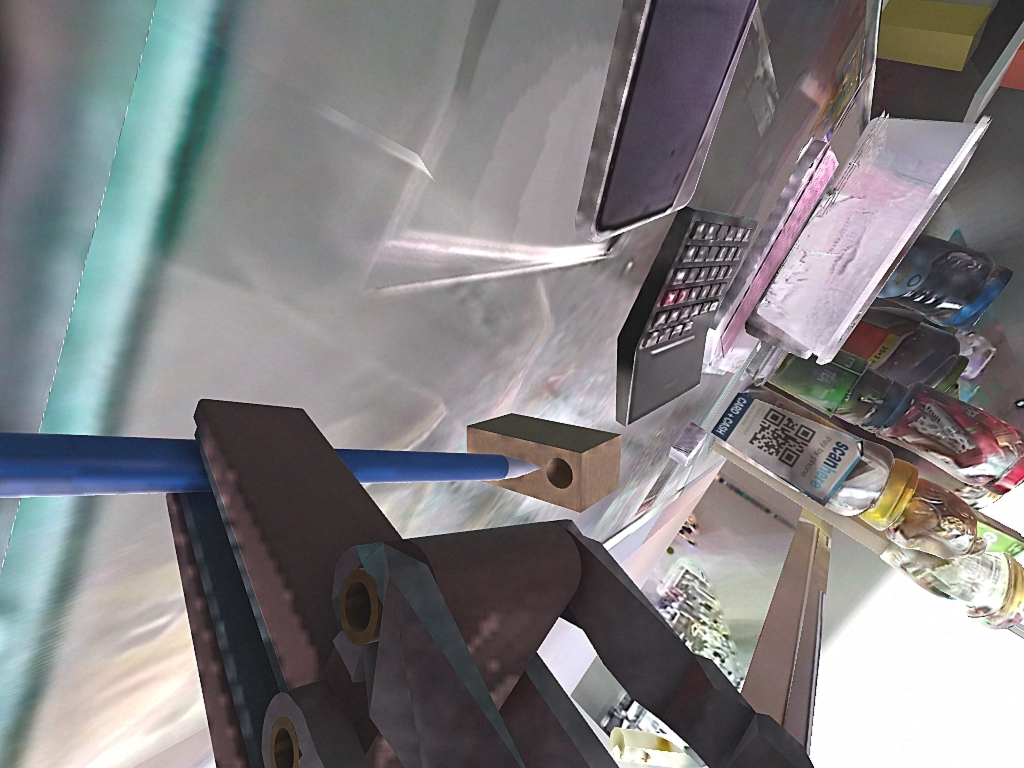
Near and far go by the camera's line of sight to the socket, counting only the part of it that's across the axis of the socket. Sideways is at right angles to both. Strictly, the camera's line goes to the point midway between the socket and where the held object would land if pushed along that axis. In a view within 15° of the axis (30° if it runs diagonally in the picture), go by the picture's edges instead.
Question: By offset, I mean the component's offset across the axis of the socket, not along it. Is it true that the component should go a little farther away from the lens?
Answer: Yes
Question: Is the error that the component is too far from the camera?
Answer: No
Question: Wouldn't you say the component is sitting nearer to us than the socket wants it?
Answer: Yes
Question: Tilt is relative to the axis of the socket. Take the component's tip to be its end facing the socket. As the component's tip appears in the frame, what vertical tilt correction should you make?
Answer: Tip tilted up
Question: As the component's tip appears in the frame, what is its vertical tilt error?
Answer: Tip tilted down
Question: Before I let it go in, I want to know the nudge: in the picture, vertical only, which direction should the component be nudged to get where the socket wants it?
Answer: Down
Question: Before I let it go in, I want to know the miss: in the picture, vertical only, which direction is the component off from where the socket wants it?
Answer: Up
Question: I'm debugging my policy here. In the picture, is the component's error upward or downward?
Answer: Upward
